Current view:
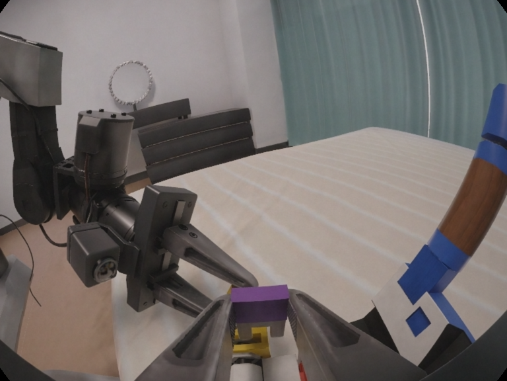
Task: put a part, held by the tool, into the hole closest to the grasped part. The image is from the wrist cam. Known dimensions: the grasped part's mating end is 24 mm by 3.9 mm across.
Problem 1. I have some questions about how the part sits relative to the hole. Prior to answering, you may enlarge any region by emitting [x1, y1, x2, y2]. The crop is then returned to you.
[190, 211, 360, 381]
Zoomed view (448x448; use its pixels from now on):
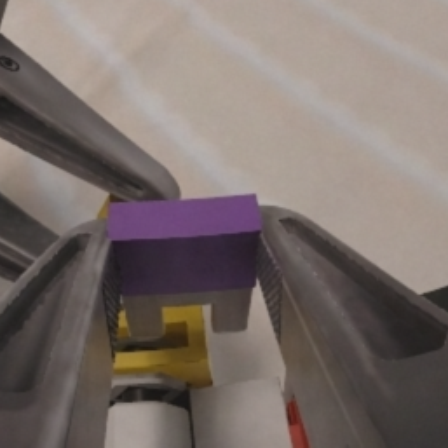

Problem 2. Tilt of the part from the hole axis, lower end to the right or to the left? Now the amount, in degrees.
Left, 5°

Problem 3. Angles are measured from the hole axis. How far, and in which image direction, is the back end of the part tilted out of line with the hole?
5° to the right

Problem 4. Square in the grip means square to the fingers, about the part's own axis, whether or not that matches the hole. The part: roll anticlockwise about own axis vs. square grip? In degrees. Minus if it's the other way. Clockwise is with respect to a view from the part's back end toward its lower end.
0

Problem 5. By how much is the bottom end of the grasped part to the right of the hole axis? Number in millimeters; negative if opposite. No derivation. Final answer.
12.1

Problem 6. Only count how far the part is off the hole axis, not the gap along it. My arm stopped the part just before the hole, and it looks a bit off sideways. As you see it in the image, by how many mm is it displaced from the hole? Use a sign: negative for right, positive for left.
-12.1 mm

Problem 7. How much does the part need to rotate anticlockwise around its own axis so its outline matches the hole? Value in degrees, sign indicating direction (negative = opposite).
1

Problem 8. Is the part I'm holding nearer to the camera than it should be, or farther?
It's nearer than it should be.

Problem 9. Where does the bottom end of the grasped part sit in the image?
(188, 333)

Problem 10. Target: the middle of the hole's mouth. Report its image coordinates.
(130, 339)

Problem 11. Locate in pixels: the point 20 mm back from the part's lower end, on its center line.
(186, 288)

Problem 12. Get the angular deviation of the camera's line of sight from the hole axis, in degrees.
27°

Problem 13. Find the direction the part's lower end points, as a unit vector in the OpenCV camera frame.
[0.04, 0.91, 0.41]

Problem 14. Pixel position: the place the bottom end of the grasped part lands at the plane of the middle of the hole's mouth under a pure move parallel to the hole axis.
(189, 338)

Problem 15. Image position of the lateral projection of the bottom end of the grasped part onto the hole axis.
(128, 334)

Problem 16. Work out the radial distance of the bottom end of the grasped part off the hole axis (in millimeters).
12.6 mm
